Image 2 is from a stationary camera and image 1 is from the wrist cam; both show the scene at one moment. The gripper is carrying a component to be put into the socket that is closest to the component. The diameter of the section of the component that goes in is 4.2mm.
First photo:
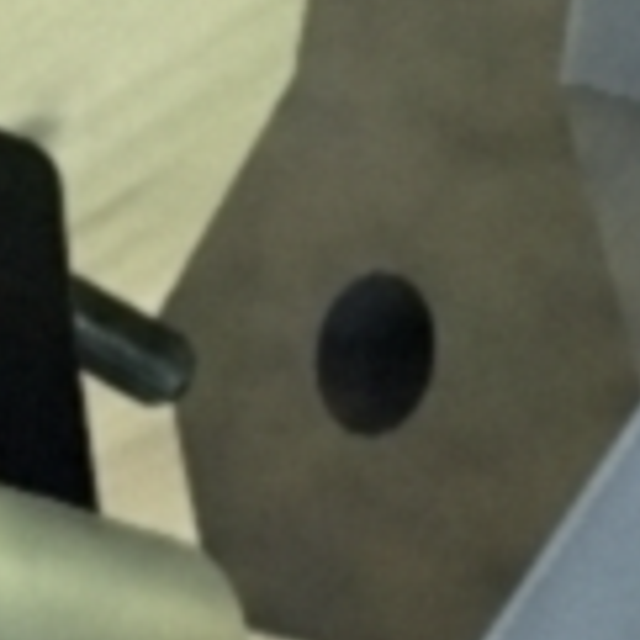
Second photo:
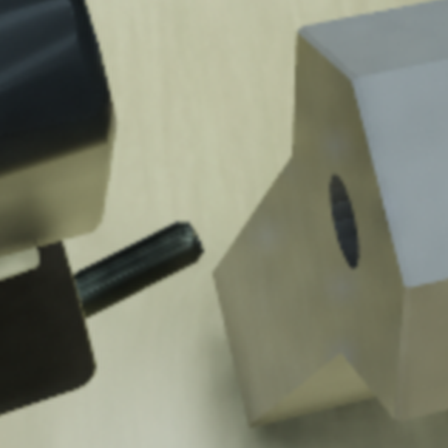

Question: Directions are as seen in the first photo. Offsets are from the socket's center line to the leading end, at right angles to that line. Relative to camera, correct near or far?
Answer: Far
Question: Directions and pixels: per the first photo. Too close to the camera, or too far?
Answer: Too close.
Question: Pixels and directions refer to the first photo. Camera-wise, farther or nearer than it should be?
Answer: Nearer
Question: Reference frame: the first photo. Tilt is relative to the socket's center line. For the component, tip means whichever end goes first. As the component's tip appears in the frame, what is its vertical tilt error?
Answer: Tip tilted down
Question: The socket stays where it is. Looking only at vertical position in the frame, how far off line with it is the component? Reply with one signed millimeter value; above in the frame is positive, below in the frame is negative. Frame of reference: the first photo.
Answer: -3.0 mm
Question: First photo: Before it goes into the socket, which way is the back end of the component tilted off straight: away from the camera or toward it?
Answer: The back end is tilted 12° away from the camera.
